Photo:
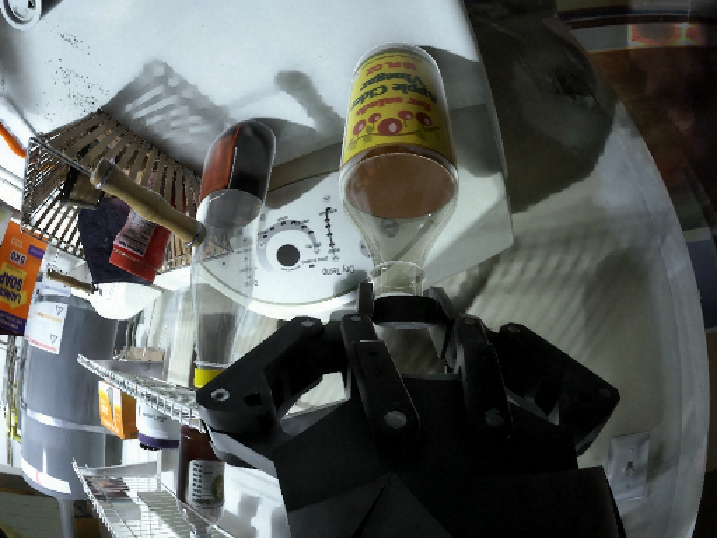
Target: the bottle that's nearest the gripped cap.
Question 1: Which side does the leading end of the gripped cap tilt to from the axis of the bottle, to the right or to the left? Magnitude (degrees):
0°

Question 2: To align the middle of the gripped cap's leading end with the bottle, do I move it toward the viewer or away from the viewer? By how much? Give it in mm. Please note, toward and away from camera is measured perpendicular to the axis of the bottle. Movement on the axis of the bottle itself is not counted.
Hard to tell from this view: somewhere between 1.0 mm toward and 10.0 mm away. A closer look or another angle would help.

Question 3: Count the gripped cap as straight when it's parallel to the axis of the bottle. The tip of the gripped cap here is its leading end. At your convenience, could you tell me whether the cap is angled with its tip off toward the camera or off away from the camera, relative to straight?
Toward

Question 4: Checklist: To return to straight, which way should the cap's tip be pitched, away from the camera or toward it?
The tip should be pitched 4° away from the camera.

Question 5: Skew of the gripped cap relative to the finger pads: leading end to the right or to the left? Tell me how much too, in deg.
0°
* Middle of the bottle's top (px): (397, 299)
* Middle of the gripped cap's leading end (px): (405, 301)
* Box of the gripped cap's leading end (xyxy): [374, 294, 436, 307]
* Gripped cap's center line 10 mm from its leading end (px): (405, 322)
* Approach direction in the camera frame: [0.06, -0.93, 0.36]
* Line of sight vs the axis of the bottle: 74°
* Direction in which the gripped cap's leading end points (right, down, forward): [0.05, -0.95, 0.29]
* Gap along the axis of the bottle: 1.5 mm
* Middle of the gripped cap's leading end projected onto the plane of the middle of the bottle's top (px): (405, 298)
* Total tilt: 4°
